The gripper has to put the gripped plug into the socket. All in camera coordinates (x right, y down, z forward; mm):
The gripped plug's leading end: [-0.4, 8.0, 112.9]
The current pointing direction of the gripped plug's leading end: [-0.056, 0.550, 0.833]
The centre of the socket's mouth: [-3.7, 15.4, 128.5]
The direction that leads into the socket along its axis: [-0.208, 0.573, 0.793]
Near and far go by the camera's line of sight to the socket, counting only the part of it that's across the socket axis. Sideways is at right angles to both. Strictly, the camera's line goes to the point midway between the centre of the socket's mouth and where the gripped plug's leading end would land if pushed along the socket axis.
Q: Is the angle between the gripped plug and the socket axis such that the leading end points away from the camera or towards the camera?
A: away
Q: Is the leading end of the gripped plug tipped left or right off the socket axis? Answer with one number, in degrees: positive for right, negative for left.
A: 7.6
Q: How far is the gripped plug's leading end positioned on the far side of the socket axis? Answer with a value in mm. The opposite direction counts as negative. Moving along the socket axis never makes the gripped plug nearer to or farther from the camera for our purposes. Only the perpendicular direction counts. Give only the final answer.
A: -3.1
